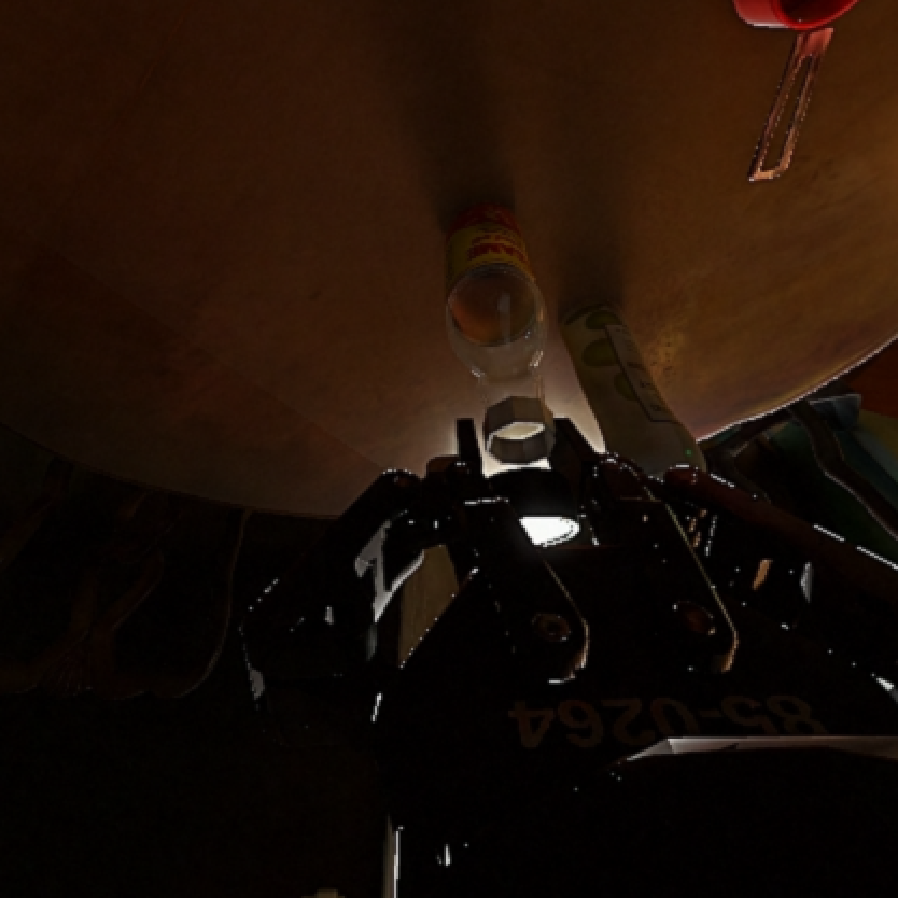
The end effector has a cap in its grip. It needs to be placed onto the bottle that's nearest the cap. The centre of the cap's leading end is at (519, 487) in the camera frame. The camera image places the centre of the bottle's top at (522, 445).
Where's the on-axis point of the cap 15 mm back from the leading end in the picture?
(527, 528)
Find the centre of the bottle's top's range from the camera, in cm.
16.7 cm
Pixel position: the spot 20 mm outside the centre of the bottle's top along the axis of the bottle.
(530, 489)
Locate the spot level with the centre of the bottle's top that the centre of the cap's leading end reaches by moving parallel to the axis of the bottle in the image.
(513, 447)
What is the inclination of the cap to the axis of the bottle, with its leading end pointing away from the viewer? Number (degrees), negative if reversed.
-9
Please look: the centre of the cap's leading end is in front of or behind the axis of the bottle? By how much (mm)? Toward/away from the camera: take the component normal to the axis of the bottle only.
behind, 0.4 mm
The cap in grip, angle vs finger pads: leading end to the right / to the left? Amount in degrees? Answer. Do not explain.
left, 1°
